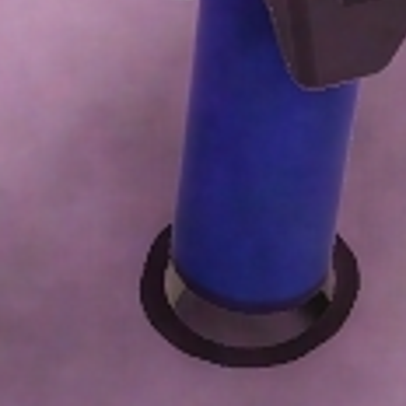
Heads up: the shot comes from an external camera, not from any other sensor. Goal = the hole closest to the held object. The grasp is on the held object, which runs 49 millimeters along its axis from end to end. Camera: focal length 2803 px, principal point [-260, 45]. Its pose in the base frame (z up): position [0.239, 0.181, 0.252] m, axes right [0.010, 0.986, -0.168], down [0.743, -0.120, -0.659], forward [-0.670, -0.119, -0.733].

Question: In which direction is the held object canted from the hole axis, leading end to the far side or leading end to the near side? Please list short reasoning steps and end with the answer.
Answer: If it were straight, the held object would be seen about 37° from end-on
It's seen about 45° from end-on
Its back end leans 45 - 37 = 8° to the far side, so its leading end points to the near side
Answer: Near side
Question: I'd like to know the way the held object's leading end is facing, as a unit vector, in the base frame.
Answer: [0.11, -0.15, -0.98]
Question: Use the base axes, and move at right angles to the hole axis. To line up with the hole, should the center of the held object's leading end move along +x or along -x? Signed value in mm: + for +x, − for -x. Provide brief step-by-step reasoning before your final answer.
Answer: Move right ≈ -0.1 mm, along [0.08, 1.00, 0.00]
Move to the far side ≈ 0.2 mm, along [-1.00, 0.08, 0.00]
x: -0.1 × 0.08 + 0.2 × -1.0 = -0.2 mm
Answer: -0.2
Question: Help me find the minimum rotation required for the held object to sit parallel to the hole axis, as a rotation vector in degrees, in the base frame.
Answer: [8, 7, 0]
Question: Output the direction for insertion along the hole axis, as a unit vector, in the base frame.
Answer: [0.00, 0.00, -1.00]
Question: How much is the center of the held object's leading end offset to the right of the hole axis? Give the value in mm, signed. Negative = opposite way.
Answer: 0.1
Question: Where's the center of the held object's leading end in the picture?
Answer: [249, 259]
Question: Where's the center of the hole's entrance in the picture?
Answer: [249, 279]
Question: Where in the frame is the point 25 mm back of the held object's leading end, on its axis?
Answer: [274, 77]
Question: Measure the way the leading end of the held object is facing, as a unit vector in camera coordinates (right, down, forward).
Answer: [0.02, 0.75, 0.66]
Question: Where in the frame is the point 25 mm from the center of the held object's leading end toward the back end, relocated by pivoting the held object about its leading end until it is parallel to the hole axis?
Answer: [240, 101]
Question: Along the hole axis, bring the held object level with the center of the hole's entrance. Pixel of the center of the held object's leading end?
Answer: [250, 280]
